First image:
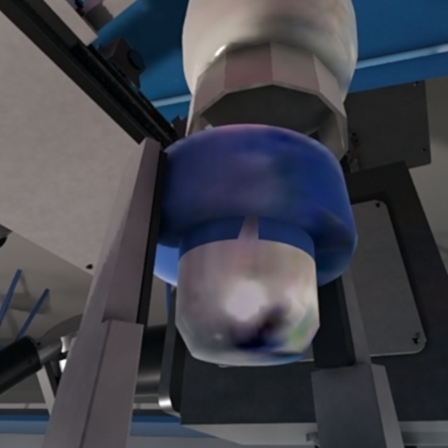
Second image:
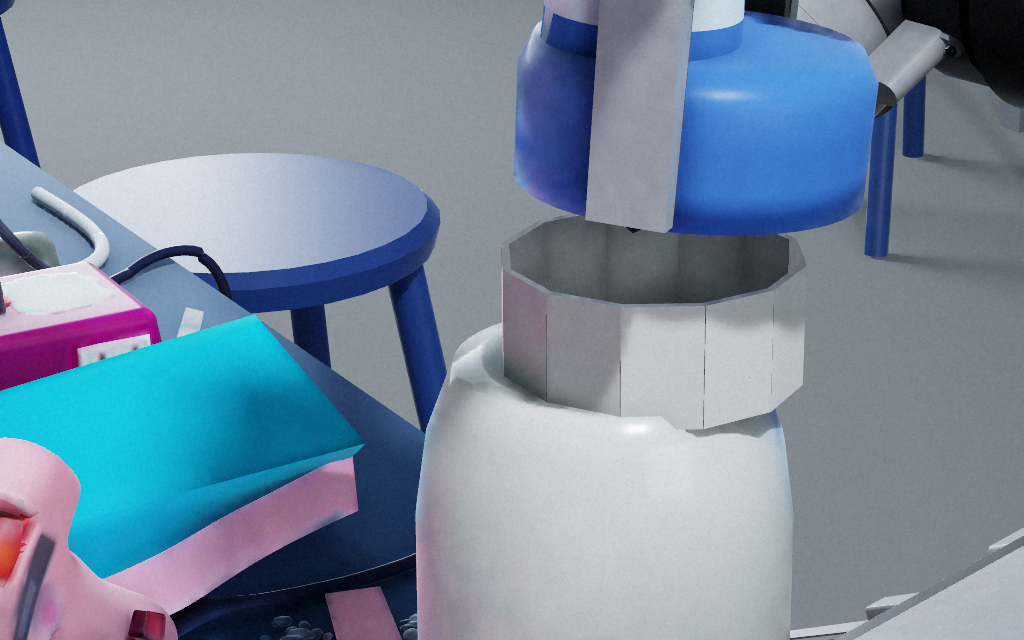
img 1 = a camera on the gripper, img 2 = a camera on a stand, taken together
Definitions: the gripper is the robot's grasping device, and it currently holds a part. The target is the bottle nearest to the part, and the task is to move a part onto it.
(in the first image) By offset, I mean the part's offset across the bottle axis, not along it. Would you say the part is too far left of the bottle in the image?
Yes
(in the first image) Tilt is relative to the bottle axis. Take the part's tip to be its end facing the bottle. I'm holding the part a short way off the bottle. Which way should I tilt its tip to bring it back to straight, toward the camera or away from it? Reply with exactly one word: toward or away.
away
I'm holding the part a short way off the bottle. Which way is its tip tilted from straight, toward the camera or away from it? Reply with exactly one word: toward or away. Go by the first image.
toward
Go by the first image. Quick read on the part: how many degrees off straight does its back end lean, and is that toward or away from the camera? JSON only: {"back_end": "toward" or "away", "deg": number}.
{"back_end": "away", "deg": 4}
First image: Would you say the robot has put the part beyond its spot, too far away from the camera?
Yes
